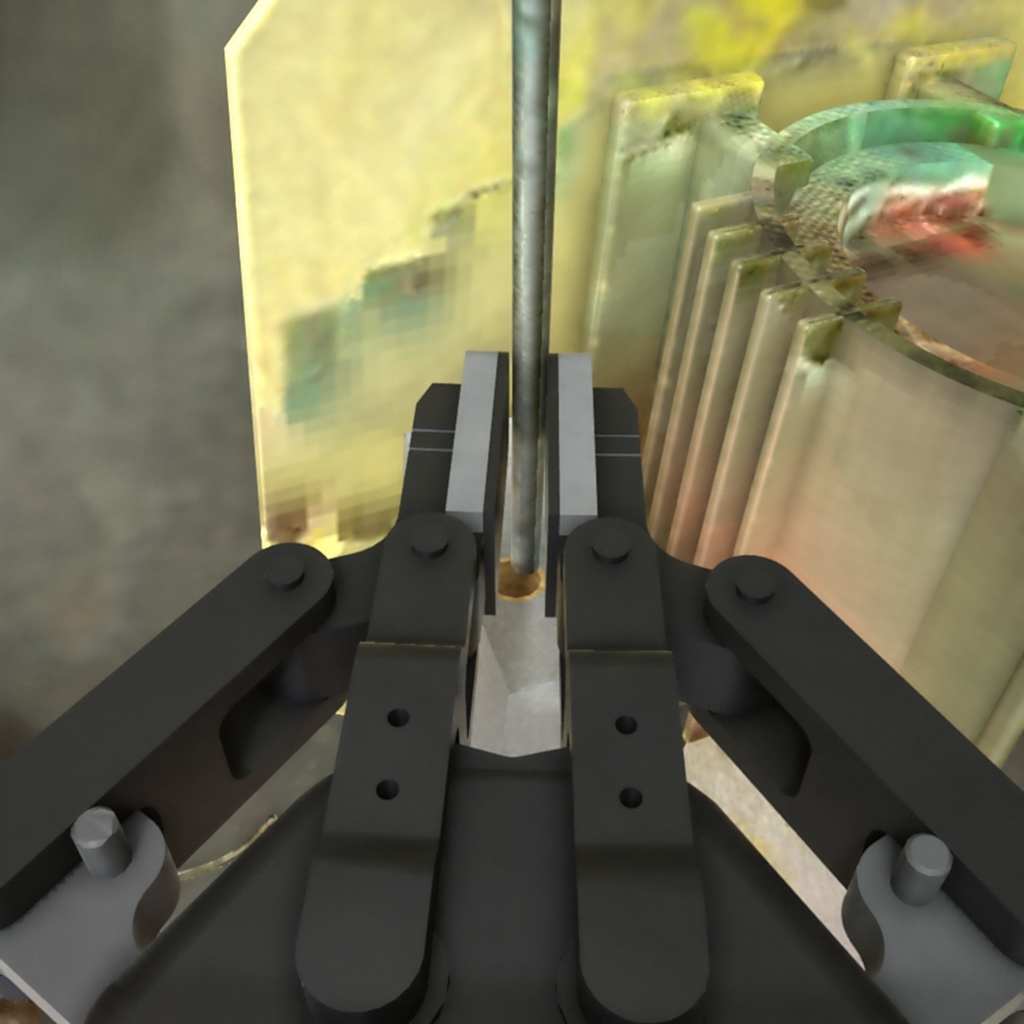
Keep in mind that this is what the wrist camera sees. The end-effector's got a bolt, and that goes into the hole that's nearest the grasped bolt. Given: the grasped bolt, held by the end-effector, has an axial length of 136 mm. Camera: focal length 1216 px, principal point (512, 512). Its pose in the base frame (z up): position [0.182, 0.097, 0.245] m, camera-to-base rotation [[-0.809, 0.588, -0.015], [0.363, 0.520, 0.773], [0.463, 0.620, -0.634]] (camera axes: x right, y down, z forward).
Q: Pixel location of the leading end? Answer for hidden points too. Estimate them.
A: (525, 562)
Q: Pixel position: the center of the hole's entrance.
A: (514, 578)
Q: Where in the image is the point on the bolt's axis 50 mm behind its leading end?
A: (528, 398)
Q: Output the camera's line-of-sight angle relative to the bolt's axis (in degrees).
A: 32°
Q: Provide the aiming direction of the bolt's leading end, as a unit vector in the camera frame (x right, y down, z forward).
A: [0.00, 0.57, 0.82]
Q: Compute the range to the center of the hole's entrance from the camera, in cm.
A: 24.0 cm
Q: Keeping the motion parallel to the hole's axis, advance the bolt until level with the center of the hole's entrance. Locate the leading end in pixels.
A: (524, 573)
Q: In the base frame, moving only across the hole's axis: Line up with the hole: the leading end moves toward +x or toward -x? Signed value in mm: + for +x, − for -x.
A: +2
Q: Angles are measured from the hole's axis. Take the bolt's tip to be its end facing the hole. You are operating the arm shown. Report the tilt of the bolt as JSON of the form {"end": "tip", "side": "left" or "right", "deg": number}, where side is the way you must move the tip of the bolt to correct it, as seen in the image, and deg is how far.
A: {"end": "tip", "side": "left", "deg": 3}
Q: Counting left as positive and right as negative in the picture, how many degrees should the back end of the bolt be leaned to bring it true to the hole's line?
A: -3°
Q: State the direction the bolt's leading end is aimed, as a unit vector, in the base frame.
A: [0.32, 0.93, -0.17]
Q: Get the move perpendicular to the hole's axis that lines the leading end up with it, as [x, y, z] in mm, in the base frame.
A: [2.2, -1.2, 0.5]
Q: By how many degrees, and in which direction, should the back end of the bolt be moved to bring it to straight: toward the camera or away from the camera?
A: 14°, away from the camera
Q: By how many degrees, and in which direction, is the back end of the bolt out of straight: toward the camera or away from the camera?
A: 14°, toward the camera
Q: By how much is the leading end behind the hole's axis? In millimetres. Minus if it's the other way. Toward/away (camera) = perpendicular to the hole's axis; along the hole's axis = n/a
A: +2
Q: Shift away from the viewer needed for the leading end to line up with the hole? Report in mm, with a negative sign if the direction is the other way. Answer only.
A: -2
